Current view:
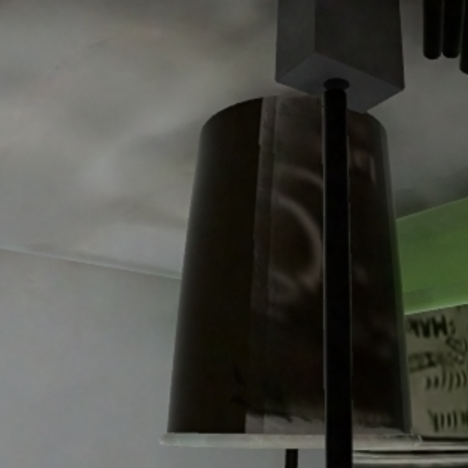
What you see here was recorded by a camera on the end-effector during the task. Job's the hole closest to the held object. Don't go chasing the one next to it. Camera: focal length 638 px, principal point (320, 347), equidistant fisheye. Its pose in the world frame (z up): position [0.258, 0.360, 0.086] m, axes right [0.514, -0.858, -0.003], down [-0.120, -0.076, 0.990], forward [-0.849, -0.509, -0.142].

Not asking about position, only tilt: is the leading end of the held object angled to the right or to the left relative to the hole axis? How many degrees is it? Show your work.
Leading end at (334, 94)
50 mm back along its center line: (338, 379)
If it were straight, that would be at (335, 379)
The difference has a component of 2.8 px to the right
At about 6.44 px/mm, that's 2.8 / 6.44 = 0.4 mm
Its rear end leans asin(0.4 / 50) = 0° that way
Answer: 0 degrees

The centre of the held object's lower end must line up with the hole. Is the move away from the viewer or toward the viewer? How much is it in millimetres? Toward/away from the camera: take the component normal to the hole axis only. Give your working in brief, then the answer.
Leading end at (334, 94), hole at (336, 84)
Gap along the axis ≈ 3.7 mm
Pushed straight in, it lands at (334, 77)
Its miss has a component of 7.3 px toward the viewer
Scale that way ≈ 2.86 px/mm
Offset = 7.3 / 2.86 = 2.6 mm
Answer: 2.6 mm away

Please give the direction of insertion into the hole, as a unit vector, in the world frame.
[0.00, 0.00, -1.00]

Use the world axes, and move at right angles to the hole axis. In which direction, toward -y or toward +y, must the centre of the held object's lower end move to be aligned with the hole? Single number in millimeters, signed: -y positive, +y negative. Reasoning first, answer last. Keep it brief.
Move to the right ≈ 0.3 mm, along [0.54, -0.84, 0.00]
Move away from the viewer ≈ 2.6 mm, along [-0.84, -0.54, 0.00]
y: 0.3 × -0.84 + 2.6 × -0.54 = -1.7 mm
Answer: 1.7

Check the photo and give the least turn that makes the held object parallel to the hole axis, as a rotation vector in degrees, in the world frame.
[0, -1, 0]

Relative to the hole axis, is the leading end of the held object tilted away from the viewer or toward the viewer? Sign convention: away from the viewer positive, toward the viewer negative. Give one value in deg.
1

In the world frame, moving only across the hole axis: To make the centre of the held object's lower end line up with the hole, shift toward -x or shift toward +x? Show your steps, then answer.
Move to the right ≈ 0.3 mm, along [0.54, -0.84, 0.00]
Move away from the viewer ≈ 2.6 mm, along [-0.84, -0.54, 0.00]
x: 0.3 × 0.54 + 2.6 × -0.84 = -2.0 mm
Answer: -x

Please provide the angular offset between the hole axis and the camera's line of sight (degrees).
58

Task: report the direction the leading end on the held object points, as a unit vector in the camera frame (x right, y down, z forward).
[-0.01, -0.99, 0.15]

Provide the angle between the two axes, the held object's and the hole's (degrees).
1
